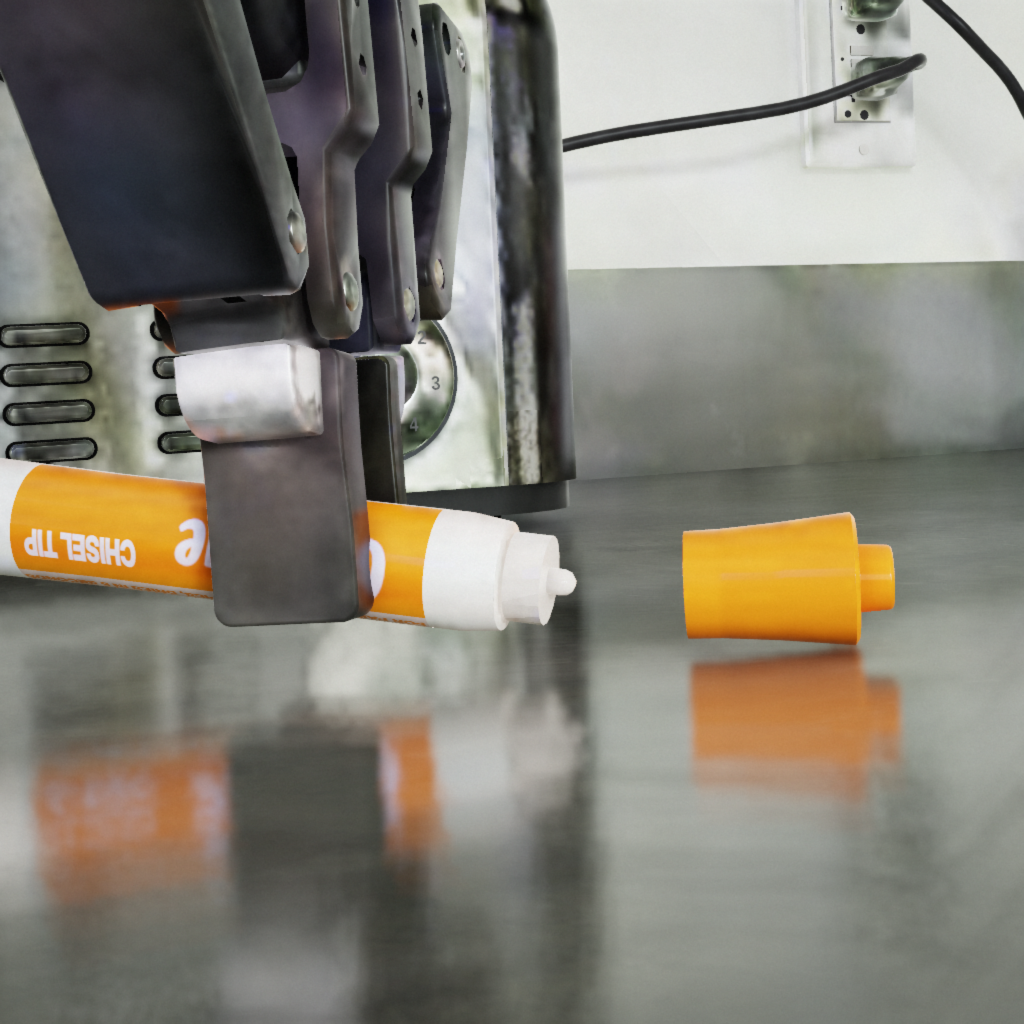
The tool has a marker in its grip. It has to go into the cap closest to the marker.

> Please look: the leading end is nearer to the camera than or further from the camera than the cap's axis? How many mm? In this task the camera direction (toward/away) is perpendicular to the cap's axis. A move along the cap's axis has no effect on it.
Unclear from this view: somewhere between 15.0 mm nearer and 4.0 mm nearer. A closer look or another angle would help.
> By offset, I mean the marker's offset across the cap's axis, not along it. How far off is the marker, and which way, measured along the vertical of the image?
0.7 mm toward the top
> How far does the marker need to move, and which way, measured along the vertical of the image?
0.7 mm toward the bottom
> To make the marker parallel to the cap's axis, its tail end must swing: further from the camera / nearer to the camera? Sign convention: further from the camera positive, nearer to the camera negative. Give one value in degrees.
-3.7
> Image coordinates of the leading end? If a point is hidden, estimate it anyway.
(576, 583)
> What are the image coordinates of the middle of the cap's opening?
(686, 584)
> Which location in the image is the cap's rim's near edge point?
(683, 584)
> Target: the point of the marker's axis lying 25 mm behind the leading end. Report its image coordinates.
(406, 564)
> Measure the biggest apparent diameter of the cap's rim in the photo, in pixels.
97
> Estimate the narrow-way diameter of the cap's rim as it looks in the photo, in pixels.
5
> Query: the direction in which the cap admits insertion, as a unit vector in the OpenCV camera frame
[0.99, -0.05, -0.16]
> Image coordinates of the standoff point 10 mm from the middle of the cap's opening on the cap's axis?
(616, 587)
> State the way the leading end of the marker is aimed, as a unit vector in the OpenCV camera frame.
[0.97, 0.10, -0.23]
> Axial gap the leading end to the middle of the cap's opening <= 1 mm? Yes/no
no
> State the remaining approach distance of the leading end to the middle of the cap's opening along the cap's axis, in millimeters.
15.1 mm
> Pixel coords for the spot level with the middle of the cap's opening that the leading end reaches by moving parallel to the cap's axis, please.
(683, 579)
